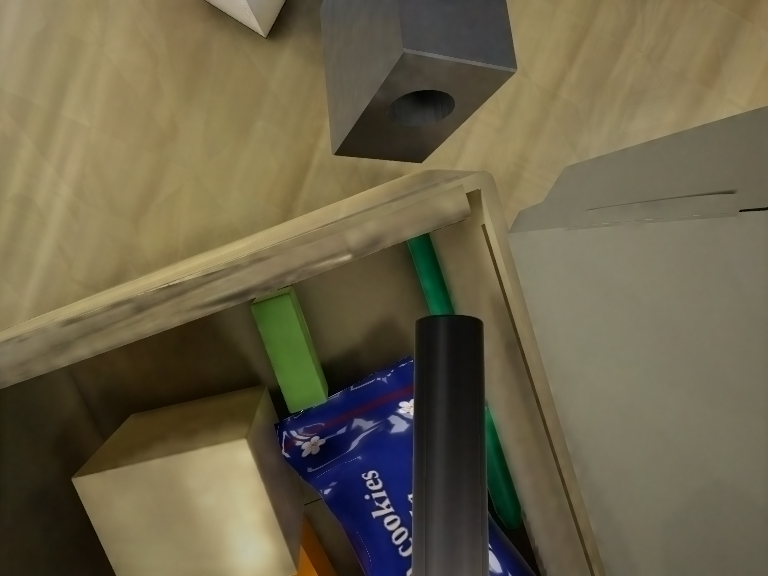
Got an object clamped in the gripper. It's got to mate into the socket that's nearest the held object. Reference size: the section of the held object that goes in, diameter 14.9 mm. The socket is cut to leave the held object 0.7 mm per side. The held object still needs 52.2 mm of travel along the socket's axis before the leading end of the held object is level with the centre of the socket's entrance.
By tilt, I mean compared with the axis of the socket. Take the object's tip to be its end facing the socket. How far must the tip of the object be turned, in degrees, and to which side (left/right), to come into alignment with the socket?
7 degrees, left
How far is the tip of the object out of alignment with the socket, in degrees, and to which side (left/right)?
7 degrees, right
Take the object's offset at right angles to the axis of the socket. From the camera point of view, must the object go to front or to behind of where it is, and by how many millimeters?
To behind, 2 mm
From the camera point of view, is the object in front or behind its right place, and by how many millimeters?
In front, 2 mm
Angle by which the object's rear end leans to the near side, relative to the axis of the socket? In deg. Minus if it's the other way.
+4
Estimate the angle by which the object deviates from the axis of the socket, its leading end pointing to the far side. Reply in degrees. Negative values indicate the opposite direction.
+4
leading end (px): (448, 320)
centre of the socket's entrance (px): (421, 109)
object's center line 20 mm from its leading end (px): (449, 414)
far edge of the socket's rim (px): (423, 125)
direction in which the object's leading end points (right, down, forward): [0.03, -0.96, 0.26]
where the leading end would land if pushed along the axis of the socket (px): (422, 104)
